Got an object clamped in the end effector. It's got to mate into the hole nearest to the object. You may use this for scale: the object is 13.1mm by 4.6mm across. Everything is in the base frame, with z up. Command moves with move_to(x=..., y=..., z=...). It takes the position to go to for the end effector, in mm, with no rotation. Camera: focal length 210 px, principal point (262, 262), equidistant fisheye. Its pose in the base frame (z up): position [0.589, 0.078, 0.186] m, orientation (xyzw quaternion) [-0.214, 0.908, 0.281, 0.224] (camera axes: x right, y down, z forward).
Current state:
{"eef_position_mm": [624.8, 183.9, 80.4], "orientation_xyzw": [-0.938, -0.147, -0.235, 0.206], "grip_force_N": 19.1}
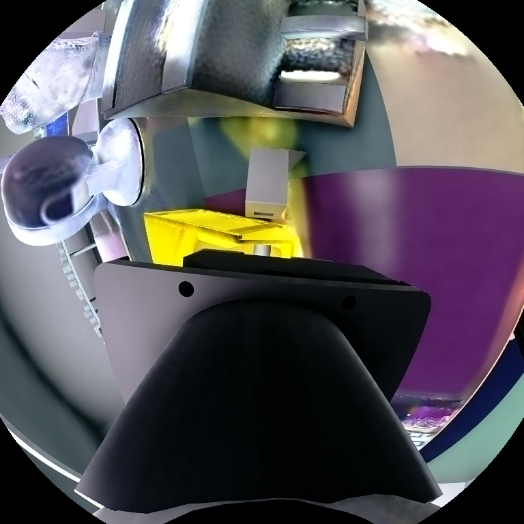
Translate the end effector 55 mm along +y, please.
move_to(x=624.8, y=238.9, z=80.4)
